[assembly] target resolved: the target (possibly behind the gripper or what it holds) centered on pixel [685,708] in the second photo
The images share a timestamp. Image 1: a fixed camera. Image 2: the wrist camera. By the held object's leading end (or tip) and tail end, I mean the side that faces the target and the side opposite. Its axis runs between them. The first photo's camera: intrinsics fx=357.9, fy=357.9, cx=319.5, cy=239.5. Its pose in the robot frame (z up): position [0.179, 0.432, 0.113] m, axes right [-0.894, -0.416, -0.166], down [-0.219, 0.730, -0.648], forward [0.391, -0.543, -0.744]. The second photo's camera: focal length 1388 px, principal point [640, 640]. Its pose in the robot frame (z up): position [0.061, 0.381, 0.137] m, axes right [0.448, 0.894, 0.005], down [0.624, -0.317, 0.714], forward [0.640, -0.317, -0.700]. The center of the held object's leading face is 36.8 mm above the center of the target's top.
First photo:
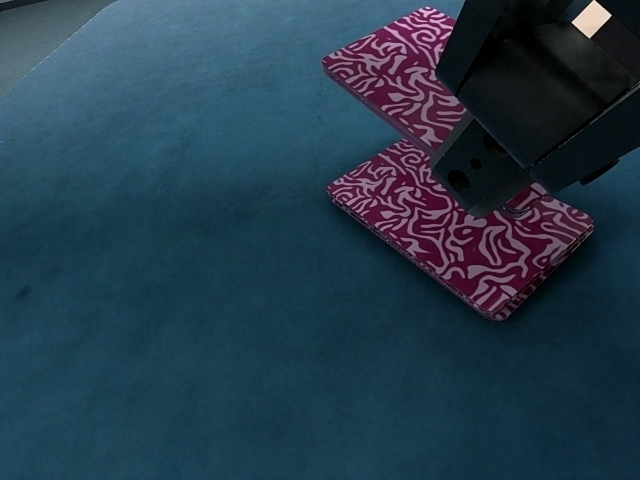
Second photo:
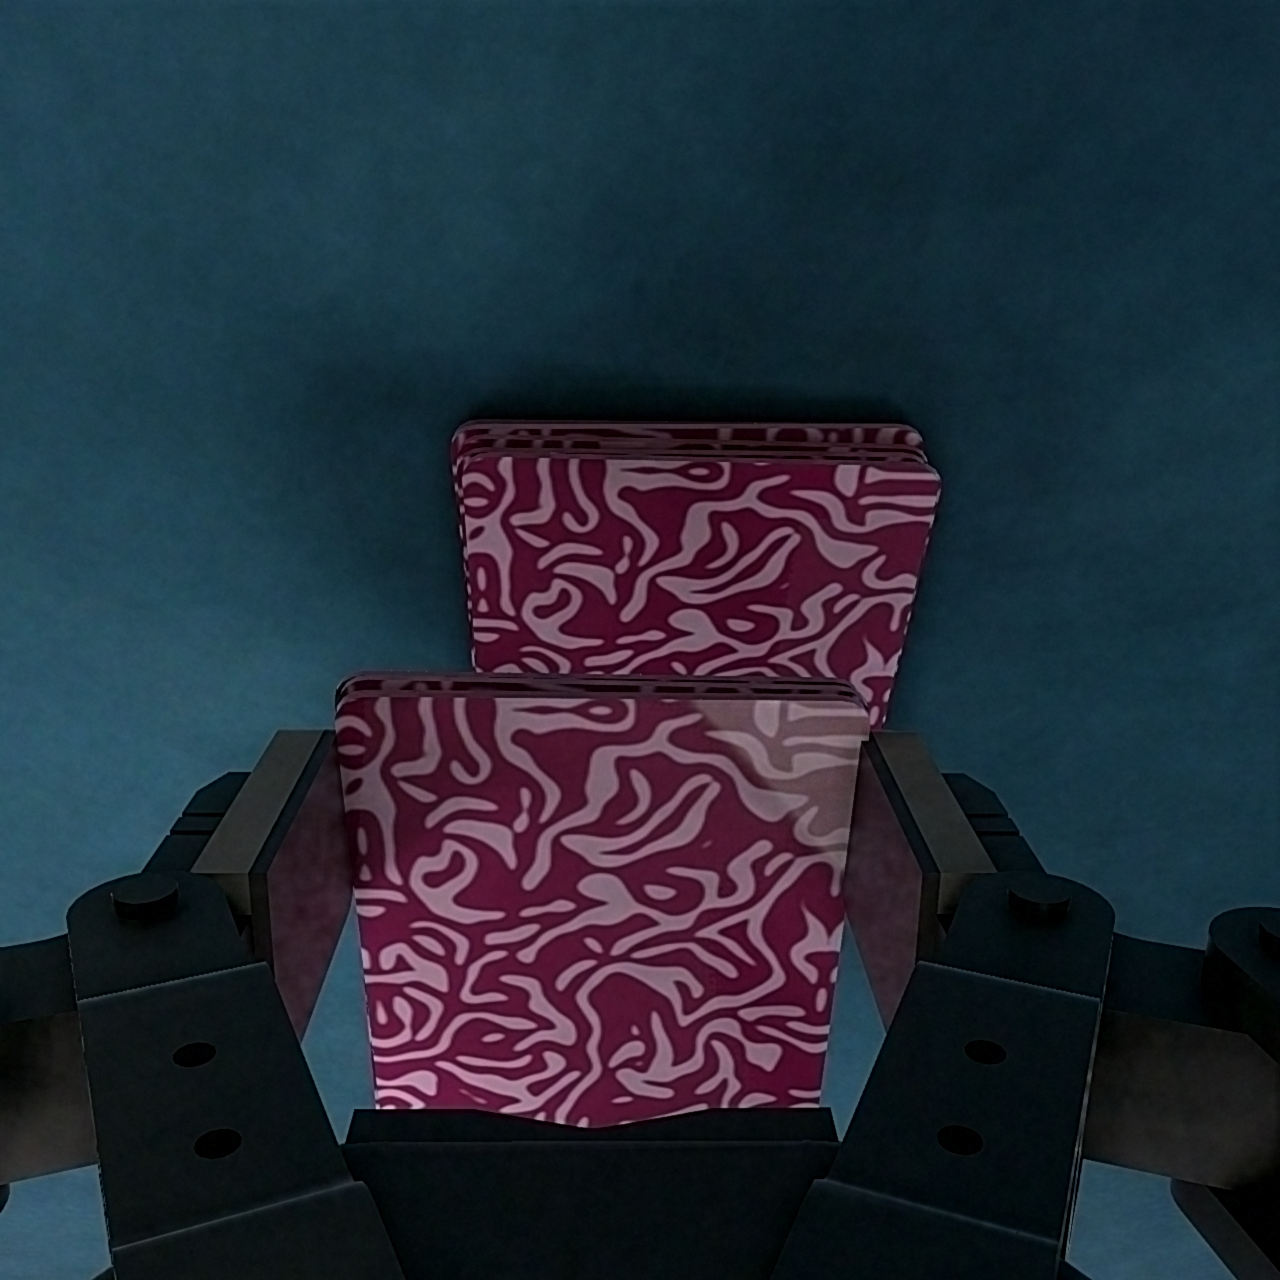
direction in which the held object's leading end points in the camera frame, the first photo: [0.03, 0.50, 0.86]
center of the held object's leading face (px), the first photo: [461, 98]

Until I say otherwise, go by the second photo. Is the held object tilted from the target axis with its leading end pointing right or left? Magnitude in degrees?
1° left
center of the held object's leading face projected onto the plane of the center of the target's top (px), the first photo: [450, 180]
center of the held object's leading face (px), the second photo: [594, 962]
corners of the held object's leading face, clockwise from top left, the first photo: [319, 71], [426, 16], [627, 130], [513, 224]
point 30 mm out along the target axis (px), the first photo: [450, 137]

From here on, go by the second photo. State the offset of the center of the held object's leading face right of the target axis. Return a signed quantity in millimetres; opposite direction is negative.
-12
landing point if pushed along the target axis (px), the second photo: [599, 736]
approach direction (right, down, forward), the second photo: [0.00, -0.71, 0.70]
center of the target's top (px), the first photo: [443, 201]

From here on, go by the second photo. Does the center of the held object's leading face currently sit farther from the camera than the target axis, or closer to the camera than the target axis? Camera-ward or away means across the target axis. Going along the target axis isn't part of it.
farther

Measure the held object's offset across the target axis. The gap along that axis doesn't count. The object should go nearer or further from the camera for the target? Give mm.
Nearer, 6 mm.
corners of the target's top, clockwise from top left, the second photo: [459, 453], [952, 465], [846, 890], [490, 884]

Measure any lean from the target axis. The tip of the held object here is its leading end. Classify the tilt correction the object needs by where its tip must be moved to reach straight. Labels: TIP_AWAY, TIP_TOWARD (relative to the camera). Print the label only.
TIP_TOWARD
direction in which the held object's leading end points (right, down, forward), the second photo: [-0.02, -0.53, 0.85]

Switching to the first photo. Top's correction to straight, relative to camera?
8° away from the camera.

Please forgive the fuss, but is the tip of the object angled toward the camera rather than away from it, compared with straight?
No
